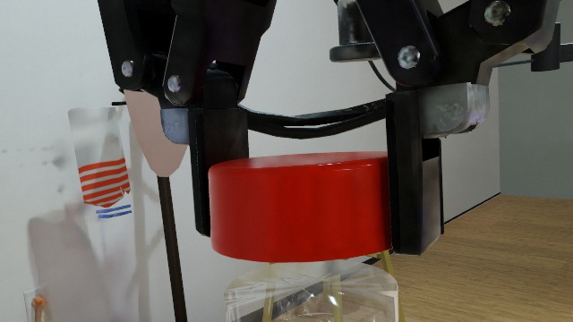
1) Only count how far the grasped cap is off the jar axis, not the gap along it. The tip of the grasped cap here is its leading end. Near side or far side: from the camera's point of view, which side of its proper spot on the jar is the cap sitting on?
Near side

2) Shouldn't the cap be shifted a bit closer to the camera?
No

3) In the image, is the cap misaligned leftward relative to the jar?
No

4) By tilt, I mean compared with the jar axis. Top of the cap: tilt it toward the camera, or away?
Toward

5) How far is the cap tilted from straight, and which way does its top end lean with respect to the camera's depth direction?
4 degrees, top end away from the camera
